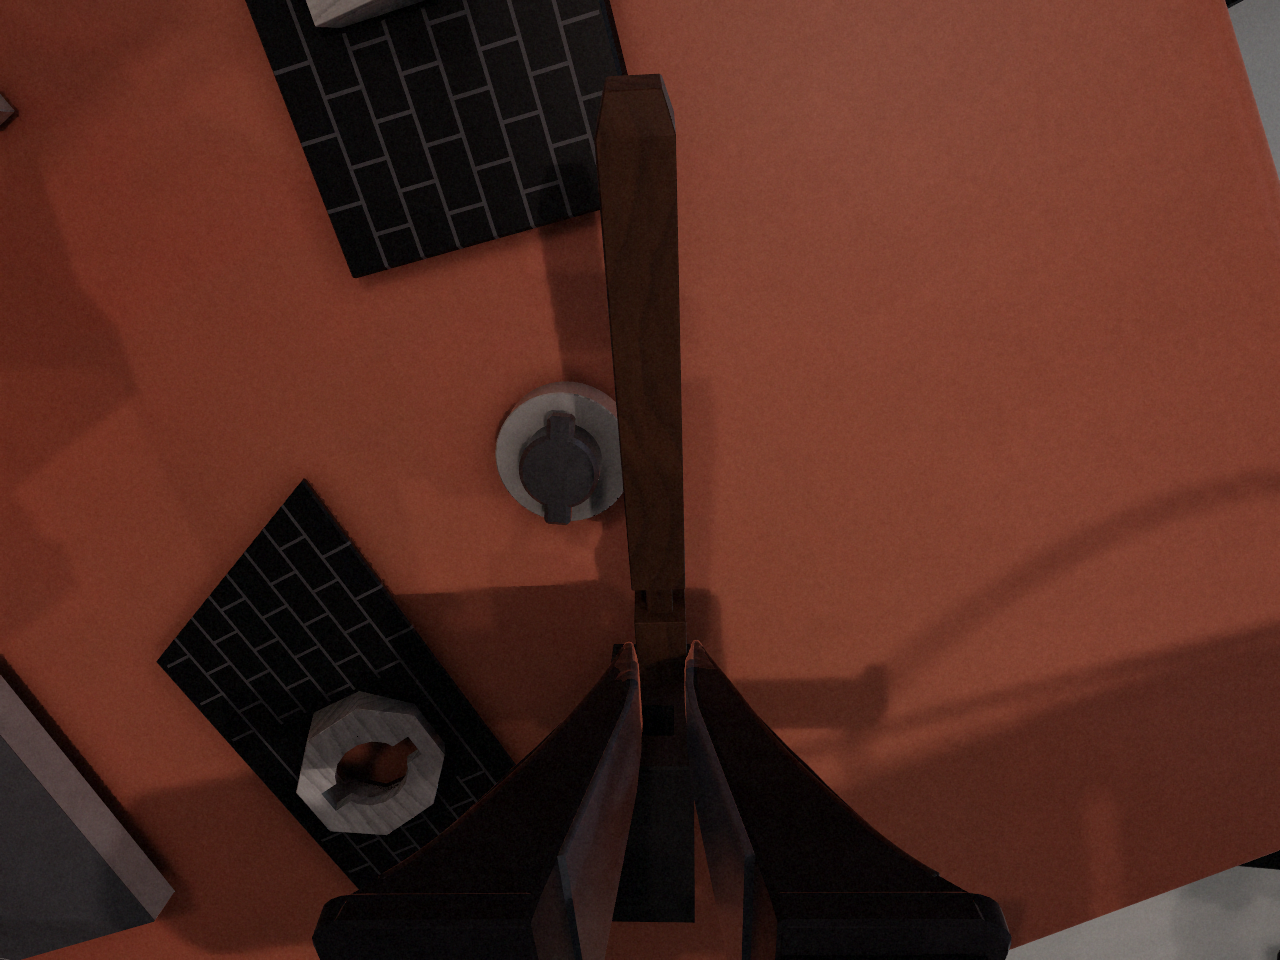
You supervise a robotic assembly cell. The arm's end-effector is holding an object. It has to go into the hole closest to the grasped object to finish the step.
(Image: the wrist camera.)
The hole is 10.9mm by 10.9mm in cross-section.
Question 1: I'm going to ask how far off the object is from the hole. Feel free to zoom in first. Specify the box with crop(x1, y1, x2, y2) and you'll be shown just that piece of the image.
crop(470, 410, 840, 780)
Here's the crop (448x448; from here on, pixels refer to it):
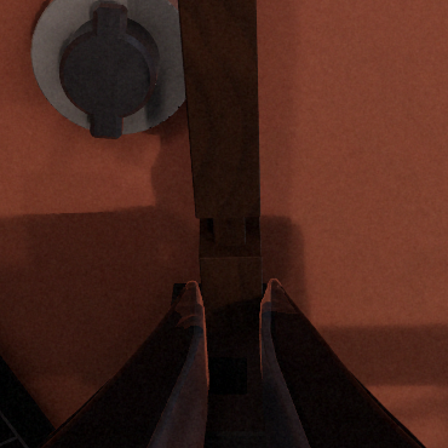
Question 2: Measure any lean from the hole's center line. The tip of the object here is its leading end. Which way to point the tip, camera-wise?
Toward the camera.
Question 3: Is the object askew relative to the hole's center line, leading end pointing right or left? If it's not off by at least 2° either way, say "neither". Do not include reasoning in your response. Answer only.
neither
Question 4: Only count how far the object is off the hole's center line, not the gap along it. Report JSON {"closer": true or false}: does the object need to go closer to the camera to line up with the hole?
{"closer": false}
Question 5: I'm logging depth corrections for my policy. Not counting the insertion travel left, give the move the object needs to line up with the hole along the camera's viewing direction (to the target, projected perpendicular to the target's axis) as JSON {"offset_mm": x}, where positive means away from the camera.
{"offset_mm": 9.3}
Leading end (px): (233, 308)
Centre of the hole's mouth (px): (218, 375)
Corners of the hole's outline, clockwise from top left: (191, 357), (247, 357), (247, 394), (188, 394)
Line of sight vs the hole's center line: 52°
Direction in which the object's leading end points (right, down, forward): [0.05, 0.77, 0.64]
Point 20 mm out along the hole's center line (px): (216, 286)
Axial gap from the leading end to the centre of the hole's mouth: 21.6 mm
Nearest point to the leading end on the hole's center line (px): (215, 279)
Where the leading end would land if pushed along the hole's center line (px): (235, 407)
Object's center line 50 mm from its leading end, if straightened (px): (227, 39)
